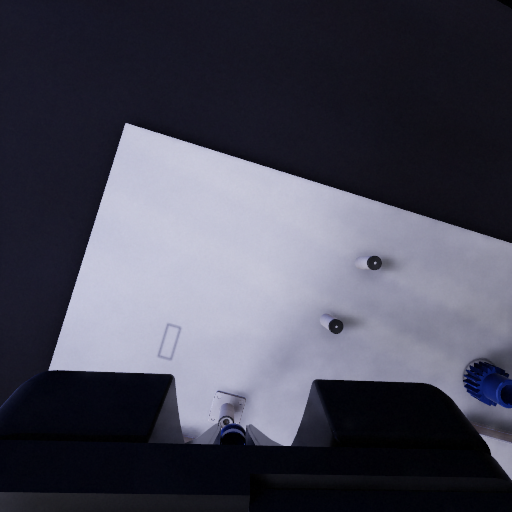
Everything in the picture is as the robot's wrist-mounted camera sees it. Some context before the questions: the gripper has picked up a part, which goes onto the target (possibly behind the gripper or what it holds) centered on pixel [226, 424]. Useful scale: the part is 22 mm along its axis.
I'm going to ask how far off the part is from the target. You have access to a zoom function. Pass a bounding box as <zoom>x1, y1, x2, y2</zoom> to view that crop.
<zoom>190, 380, 290, 480</zoom>
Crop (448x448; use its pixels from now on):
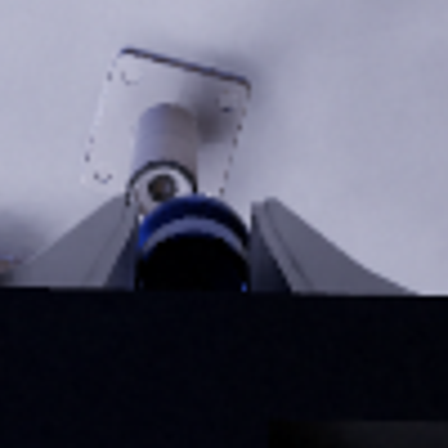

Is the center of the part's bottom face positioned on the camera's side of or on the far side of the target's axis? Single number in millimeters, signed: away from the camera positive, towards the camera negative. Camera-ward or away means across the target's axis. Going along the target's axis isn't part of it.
+0.4

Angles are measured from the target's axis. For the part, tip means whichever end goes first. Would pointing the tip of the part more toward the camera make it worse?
No

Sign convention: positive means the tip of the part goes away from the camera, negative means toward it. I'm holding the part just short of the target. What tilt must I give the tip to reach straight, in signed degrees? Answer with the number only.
-16
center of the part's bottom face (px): (191, 265)
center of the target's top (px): (162, 198)
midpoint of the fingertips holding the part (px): (187, 235)
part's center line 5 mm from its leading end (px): (191, 278)
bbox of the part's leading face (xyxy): [126, 192, 257, 340]
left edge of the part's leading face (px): (126, 265)
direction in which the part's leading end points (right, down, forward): [-0.07, 0.29, 0.95]
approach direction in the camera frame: [-0.06, 0.02, 1.00]

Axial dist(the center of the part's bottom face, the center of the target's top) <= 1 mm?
no
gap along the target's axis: 12.9 mm
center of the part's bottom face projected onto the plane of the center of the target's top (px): (192, 202)
